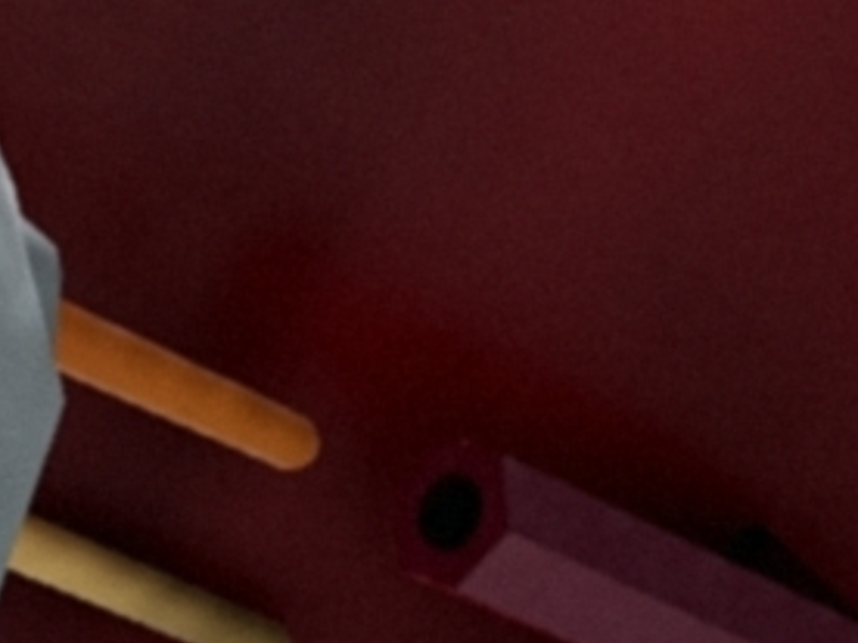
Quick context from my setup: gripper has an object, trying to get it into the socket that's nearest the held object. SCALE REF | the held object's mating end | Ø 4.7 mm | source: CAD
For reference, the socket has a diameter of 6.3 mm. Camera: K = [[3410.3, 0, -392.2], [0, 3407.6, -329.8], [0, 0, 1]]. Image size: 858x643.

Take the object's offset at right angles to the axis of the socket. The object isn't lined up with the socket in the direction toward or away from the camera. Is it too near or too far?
Too far

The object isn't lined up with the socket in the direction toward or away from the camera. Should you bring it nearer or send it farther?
Nearer

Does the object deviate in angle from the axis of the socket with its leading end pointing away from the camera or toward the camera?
Away

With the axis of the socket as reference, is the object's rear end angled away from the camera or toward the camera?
Toward

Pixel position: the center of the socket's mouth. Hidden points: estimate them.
[450, 511]

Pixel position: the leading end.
[302, 446]

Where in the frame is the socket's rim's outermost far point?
[421, 498]

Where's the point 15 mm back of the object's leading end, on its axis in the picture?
[178, 389]

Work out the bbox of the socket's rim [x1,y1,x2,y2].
[417, 471, 482, 552]

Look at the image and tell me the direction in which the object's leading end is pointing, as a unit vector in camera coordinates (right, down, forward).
[0.73, 0.41, 0.55]

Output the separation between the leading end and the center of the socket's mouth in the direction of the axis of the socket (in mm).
10.3

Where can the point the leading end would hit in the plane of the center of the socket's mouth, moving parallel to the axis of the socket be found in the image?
[391, 487]

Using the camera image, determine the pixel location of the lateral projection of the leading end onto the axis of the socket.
[360, 470]

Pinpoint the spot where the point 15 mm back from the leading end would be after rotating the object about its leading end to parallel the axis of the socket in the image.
[167, 384]
